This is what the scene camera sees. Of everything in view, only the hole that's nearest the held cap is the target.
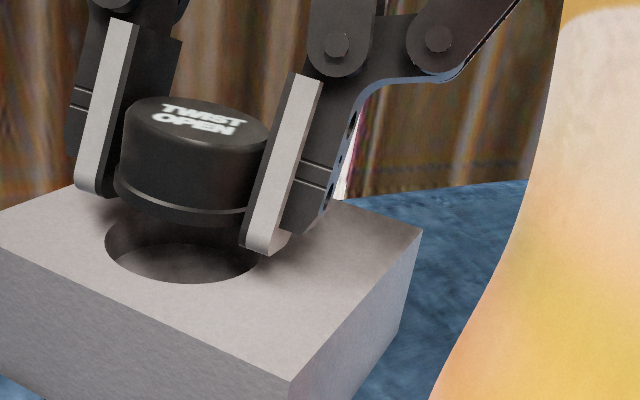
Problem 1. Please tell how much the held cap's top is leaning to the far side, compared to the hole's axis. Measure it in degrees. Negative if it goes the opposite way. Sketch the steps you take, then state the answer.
If it were straight, the held cap would be seen about 65° from end-on
It's seen about 67° from end-on
Its top leans 67 - 65 = 2° to the far side, so its lower end points to the near side
Answer: 2
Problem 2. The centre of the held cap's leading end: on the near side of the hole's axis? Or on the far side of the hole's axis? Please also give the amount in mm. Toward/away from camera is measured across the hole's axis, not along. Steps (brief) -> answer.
Lower end at (190, 192), hole at (185, 242)
Gap along the axis ≈ 12.6 mm
Pushed straight in, it lands at (186, 242)
Its miss has a component of 0.4 px to the near side
Scale that way ≈ 2.12 px/mm
Offset = 0.4 / 2.12 = 0.2 mm
Answer: 0.2 mm to the near side
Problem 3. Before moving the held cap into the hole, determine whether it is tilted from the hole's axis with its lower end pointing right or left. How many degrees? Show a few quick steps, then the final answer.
Lower end at (190, 192)
10 mm back along its center line: (198, 150)
If it were straight, that would be at (194, 150)
The difference has a component of 4.3 px right
At about 4.74 px/mm, that's 4.3 / 4.74 = 0.9 mm
Its top leans asin(0.9 / 10) = 5° that way, so its lower end points left
Answer: 5° left
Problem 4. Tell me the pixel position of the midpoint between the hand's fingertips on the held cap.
(193, 189)
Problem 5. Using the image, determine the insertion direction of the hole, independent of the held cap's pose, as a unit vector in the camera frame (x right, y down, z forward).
[-0.16, 0.90, 0.40]
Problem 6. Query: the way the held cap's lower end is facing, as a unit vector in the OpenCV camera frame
[-0.24, 0.90, 0.37]
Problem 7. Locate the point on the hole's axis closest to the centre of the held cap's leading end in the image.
(189, 192)
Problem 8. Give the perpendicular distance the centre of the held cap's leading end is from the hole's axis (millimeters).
0.3
